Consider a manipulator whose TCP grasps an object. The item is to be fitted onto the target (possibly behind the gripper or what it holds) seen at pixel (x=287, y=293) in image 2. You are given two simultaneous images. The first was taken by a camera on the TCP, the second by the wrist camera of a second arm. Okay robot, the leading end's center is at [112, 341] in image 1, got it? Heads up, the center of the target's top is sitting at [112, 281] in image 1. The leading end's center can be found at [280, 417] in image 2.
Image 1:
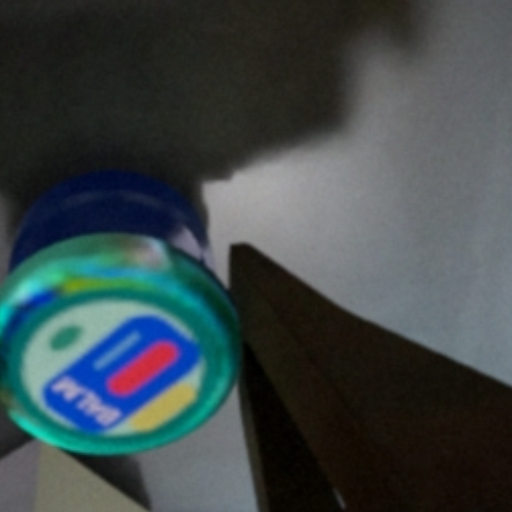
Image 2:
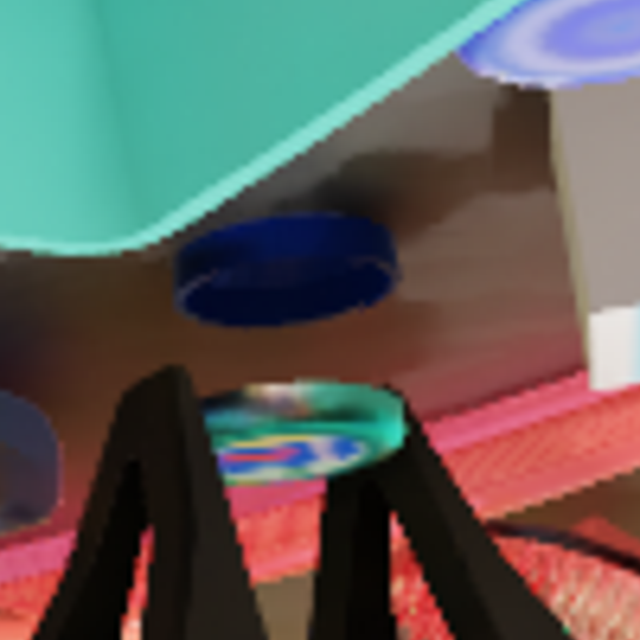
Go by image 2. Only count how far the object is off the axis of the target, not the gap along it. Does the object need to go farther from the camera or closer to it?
Closer to the camera, by 3.0 mm.

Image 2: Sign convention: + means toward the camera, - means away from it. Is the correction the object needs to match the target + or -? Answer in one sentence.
The correction is +.

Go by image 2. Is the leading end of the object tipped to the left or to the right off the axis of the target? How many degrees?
1.6° right
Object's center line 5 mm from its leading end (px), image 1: [112, 364]
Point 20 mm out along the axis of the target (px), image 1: [109, 361]
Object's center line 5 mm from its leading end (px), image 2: [282, 447]
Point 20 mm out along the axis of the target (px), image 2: [299, 409]
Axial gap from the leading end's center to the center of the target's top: 0.0202 m
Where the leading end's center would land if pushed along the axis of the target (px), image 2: [268, 301]
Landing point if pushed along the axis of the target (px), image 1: [114, 260]
